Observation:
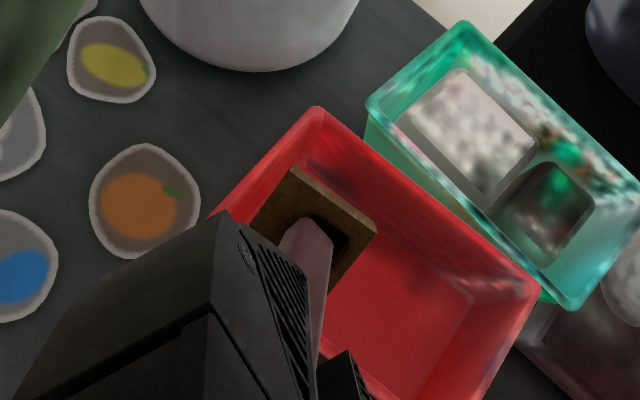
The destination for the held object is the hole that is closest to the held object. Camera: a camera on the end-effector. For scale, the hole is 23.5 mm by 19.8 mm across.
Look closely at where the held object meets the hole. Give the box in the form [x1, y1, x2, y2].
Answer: [230, 150, 380, 300]
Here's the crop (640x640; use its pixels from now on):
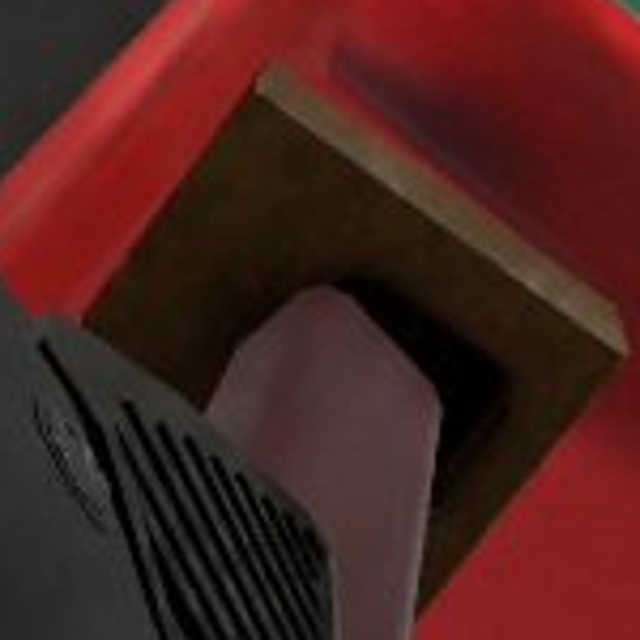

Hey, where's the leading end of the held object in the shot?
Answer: [333, 390]

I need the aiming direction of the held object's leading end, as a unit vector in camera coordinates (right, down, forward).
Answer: [0.07, -0.22, 0.97]

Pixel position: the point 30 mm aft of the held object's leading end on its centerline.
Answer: [302, 491]

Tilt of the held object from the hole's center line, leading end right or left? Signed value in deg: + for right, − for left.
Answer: 2

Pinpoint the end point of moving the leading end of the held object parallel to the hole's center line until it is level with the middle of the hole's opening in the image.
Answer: [333, 388]

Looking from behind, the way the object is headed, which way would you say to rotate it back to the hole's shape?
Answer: Counterclockwise.

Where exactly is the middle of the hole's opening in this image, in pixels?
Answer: [384, 396]

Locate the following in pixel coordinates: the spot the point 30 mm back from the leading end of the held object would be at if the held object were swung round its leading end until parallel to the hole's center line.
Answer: [316, 493]
